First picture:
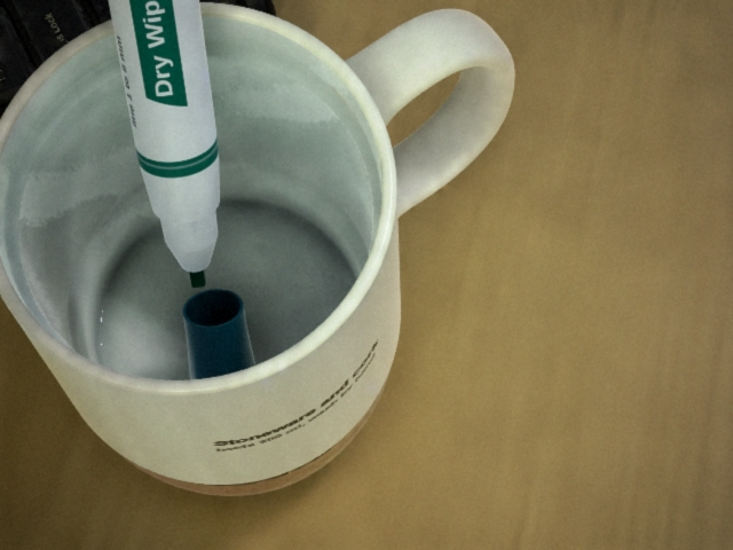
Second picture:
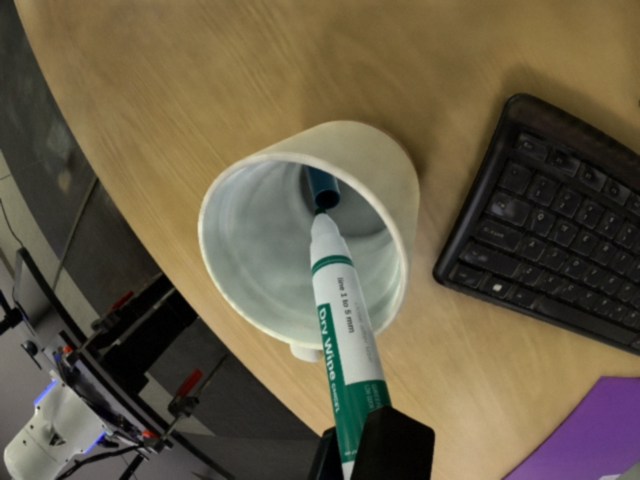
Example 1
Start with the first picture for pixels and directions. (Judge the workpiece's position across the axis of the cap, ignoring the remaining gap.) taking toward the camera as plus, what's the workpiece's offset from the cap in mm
+7 mm
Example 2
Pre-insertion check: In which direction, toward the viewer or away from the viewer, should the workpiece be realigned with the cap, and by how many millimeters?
Away from the viewer, 7 mm
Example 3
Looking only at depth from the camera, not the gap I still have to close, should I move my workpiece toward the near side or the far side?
Toward the far side.
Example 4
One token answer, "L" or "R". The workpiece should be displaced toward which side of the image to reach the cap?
R
